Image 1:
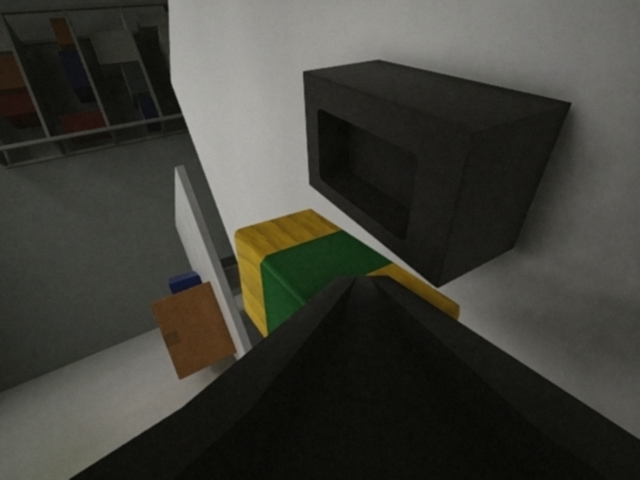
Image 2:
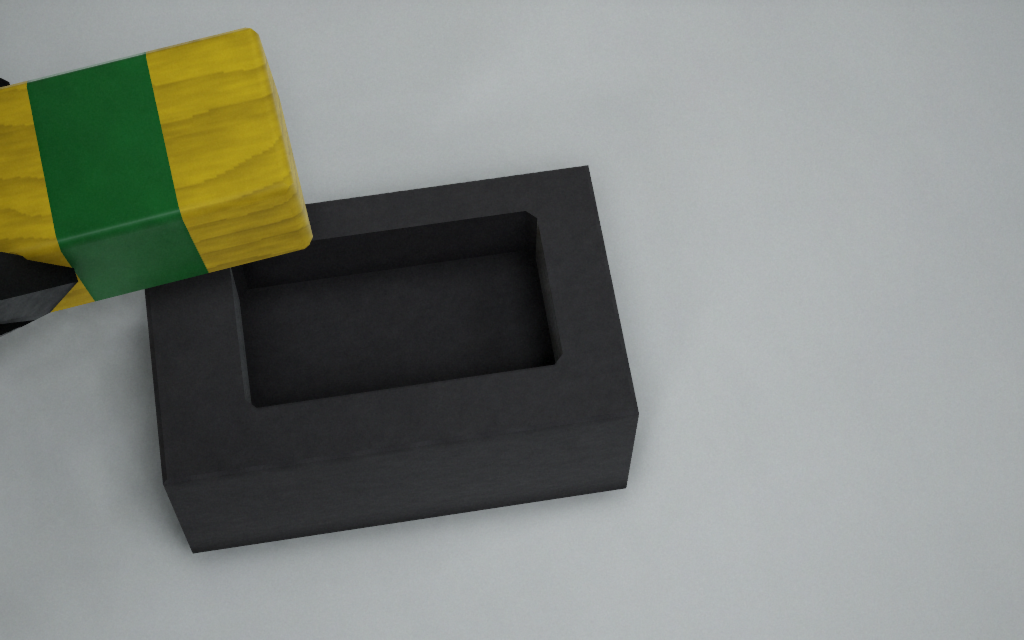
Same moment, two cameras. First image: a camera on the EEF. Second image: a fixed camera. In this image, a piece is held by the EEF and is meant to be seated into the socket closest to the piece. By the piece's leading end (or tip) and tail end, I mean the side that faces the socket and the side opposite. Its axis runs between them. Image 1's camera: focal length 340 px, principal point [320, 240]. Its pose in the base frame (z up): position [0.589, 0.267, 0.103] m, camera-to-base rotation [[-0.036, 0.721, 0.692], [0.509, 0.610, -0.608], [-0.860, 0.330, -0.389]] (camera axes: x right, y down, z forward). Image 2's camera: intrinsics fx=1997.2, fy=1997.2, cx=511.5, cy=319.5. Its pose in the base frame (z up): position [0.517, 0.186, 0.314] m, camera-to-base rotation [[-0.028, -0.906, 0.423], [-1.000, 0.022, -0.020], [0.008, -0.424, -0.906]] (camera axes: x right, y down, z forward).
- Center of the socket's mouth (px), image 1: [357, 170]
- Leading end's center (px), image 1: [367, 289]
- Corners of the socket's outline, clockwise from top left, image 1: [317, 107], [419, 155], [405, 243], [319, 178]
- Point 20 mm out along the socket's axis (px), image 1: [299, 187]
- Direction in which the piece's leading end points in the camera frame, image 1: [0.83, -0.28, 0.48]
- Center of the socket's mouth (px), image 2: [394, 307]
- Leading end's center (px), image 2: [137, 209]
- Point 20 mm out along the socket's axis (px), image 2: [387, 245]
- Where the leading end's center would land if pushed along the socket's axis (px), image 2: [159, 276]
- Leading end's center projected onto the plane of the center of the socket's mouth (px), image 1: [435, 257]

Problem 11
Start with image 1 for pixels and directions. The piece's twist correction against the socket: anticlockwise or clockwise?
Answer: The twist correction is clockwise.

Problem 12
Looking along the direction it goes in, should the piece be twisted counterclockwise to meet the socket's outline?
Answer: No.

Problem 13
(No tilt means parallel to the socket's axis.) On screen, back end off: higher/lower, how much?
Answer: Higher, 2°

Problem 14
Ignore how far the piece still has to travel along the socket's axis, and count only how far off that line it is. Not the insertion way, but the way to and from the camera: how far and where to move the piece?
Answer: 18.9 mm farther from the camera

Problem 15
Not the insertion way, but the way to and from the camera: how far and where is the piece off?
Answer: 18.9 mm too close to the camera

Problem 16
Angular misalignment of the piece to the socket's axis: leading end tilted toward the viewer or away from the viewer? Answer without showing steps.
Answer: Away

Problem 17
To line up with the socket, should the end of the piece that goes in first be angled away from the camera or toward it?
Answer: toward
